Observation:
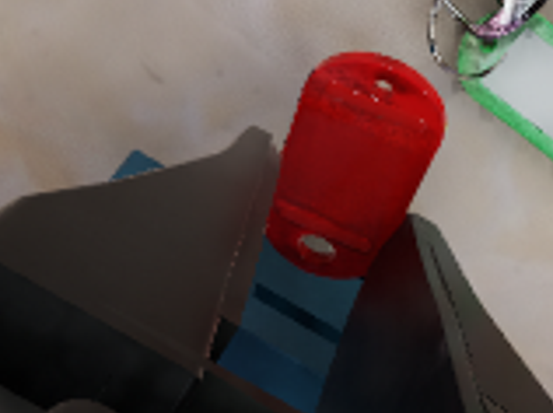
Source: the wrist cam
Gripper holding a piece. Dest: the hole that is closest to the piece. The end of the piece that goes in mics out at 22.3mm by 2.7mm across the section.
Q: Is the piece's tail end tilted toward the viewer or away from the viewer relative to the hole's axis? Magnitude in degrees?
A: 19° toward

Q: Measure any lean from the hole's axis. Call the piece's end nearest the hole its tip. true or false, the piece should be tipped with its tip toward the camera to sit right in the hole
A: true

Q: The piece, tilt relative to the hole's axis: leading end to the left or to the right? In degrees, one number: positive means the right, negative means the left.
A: 6

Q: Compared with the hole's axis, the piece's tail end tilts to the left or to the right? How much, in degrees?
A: 6° left

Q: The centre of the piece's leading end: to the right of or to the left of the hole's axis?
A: Left

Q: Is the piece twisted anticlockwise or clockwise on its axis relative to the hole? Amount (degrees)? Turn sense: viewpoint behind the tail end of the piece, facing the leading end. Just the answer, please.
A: 0°

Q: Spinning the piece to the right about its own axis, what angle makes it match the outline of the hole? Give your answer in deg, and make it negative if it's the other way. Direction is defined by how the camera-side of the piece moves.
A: 0
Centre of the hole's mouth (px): [313, 323]
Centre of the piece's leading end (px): [308, 267]
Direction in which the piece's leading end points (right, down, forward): [-0.27, 0.77, 0.58]

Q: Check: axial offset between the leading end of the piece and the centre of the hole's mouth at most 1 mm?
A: No
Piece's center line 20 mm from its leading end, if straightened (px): [365, 179]
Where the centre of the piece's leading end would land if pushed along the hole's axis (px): [283, 305]
